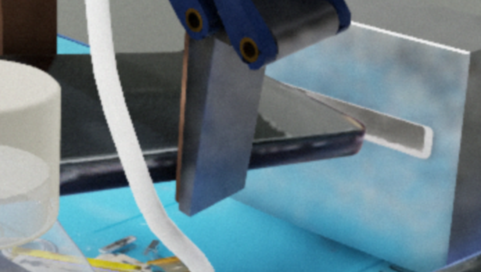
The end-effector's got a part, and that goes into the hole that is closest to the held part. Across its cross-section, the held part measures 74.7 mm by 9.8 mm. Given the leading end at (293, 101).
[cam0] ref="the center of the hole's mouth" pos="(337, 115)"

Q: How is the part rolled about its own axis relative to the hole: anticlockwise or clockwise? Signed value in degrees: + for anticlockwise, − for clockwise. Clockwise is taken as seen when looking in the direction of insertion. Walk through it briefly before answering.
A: Across its leading end, its midline runs from (290, 113) to (297, 88)
Matched to the hole, that would run from (291, 113) to (295, 88)
So it's rolled about 8° clockwise
=> -8
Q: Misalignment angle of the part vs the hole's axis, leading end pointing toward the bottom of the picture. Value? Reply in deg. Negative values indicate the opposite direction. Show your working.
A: Leading end at (293, 101)
50 mm back along its center line: (196, 108)
If it were straight, that would be at (192, 130)
The difference has a component of 20.2 px toward the top of the picture
At about 3.17 px/mm, that's 20.2 / 3.17 = 6.4 mm
Its tail end leans asin(6.4 / 50) = 7° that way, so its leading end points toward the bottom of the picture
=> 7
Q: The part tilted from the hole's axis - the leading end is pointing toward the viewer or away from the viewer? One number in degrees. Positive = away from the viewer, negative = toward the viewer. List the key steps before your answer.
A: If it were straight, the part would be seen about 42° from end-on
It's seen about 38° from end-on
Its tail end leans 42 - 38 = 4° toward the viewer, so its leading end points away from the viewer
=> 4
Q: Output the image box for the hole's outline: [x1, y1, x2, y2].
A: [258, 76, 425, 157]
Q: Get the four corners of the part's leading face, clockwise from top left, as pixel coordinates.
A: (232, 56), (367, 123), (359, 148), (226, 80)
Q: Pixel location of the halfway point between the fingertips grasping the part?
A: (109, 165)
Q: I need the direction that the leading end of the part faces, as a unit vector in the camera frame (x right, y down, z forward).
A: [0.57, -0.05, 0.82]
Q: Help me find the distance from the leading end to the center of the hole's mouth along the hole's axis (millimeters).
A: 20.7
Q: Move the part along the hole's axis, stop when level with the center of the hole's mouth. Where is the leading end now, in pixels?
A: (330, 90)
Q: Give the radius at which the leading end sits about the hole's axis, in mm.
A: 9.3
